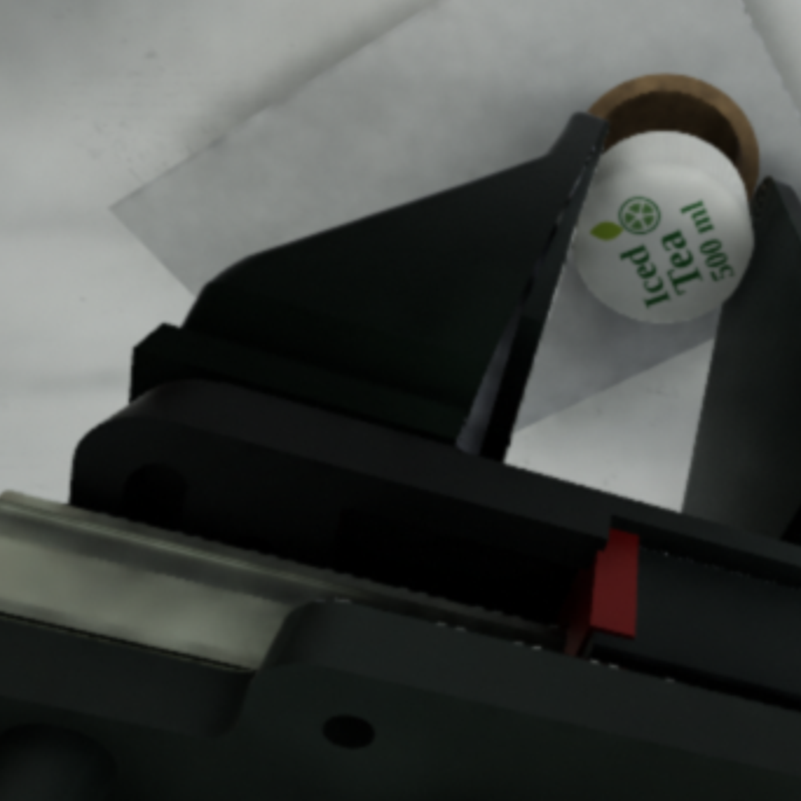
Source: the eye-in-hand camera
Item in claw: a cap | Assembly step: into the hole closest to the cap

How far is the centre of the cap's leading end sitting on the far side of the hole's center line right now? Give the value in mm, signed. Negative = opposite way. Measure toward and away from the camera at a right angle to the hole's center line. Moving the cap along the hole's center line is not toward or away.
2.2
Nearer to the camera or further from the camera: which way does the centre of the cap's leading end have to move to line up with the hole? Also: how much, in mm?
2.2 mm nearer
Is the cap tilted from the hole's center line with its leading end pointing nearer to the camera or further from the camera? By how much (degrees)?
1 degree further
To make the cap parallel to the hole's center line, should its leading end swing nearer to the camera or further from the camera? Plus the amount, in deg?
1 degree nearer
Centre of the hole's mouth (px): (664, 167)
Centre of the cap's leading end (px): (663, 210)
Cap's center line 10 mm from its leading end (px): (662, 235)
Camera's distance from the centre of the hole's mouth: 14.5 cm
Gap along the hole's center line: 15.8 mm
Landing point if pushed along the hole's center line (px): (661, 177)
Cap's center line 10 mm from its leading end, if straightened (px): (664, 235)
